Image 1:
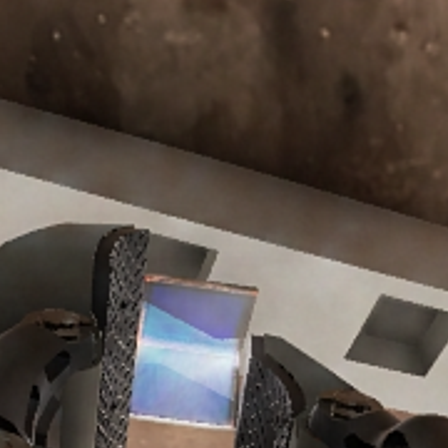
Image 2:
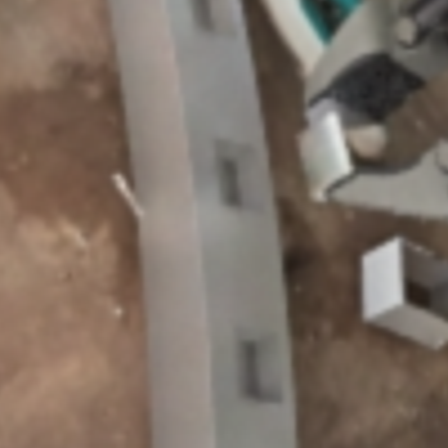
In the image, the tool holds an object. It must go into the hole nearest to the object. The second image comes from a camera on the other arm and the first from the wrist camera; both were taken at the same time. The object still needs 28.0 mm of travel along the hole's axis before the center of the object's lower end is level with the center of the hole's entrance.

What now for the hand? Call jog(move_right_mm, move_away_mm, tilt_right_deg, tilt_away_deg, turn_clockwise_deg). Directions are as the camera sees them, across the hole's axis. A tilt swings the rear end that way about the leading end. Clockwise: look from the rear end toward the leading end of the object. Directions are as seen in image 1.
jog(-9.0, 12.6, 0, -4, 8)
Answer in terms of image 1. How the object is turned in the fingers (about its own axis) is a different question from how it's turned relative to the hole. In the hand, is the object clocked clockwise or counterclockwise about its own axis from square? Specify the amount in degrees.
Clockwise, 2°
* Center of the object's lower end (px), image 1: (194, 316)
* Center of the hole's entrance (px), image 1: (155, 274)
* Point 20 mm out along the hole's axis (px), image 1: (147, 332)
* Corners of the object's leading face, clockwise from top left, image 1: (144, 271), (258, 287), (238, 357), (134, 343)
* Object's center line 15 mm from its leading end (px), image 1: (189, 375)
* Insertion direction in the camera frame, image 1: [0.05, -0.53, 0.85]
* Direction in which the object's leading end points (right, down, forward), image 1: [0.06, -0.58, 0.81]
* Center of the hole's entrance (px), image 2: (239, 175)
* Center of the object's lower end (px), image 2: (323, 167)
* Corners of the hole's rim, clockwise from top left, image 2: (212, 136), (256, 146), (265, 213), (221, 204)
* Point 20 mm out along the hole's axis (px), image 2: (277, 152)
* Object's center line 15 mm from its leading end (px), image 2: (351, 149)
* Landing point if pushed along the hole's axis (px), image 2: (269, 198)
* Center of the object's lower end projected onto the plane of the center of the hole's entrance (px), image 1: (198, 233)
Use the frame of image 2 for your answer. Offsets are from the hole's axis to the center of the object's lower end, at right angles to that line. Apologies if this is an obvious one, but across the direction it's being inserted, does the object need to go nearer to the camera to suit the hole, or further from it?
nearer
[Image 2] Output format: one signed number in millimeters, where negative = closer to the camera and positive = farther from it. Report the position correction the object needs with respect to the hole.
-9.8
